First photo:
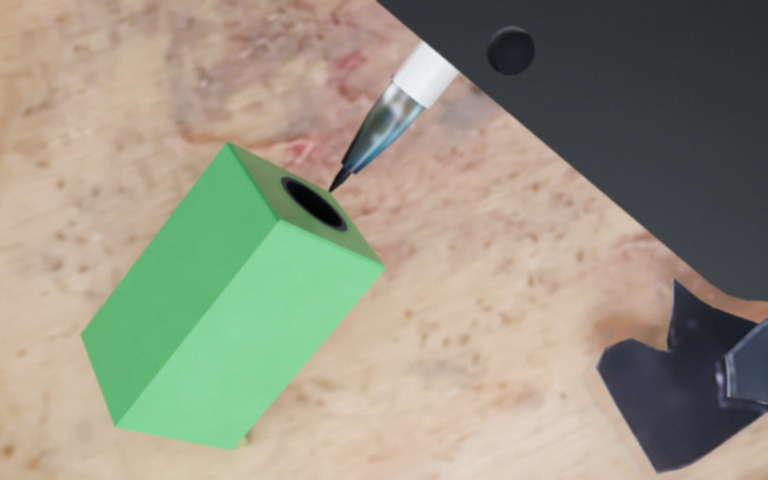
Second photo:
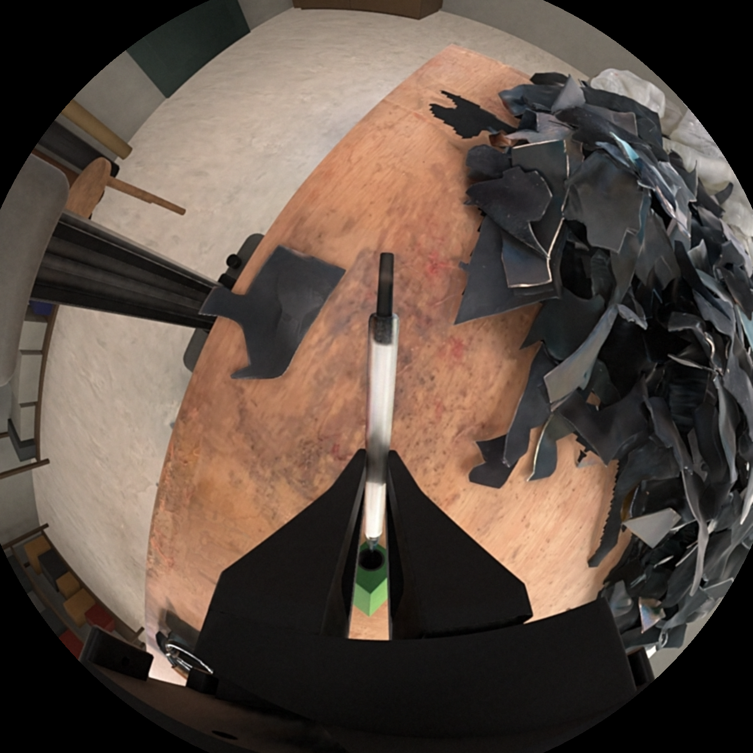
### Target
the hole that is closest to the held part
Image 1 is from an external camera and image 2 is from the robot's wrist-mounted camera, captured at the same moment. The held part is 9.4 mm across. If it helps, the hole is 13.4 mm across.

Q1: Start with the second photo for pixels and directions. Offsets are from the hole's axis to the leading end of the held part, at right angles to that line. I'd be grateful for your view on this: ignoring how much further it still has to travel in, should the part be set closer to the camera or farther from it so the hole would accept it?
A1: closer

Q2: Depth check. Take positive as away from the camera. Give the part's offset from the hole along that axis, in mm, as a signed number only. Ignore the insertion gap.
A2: +3

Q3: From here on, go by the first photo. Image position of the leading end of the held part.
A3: [328, 192]

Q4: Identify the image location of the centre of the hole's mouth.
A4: [314, 204]

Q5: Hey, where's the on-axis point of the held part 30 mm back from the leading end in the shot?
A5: [426, 72]

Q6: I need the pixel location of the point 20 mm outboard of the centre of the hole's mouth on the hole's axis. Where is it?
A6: [378, 123]

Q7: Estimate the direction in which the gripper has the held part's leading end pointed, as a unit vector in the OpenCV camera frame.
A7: [-0.63, 0.74, 0.23]

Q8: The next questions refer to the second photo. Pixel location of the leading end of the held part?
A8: [371, 552]

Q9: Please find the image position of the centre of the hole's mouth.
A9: [370, 559]

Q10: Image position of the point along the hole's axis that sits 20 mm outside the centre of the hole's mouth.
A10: [371, 543]

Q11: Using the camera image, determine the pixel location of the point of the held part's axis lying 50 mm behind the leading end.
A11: [374, 500]

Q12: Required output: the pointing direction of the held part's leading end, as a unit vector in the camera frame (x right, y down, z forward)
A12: [-0.04, 0.90, 0.44]

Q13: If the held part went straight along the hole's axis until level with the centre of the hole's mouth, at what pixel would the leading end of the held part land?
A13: [371, 554]

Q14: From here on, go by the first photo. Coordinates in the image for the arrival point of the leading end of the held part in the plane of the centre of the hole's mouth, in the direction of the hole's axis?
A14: [320, 203]

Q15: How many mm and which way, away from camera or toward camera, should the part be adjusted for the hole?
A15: 3 mm toward the camera.

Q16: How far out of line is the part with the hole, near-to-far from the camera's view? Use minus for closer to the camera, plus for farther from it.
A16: +3 mm
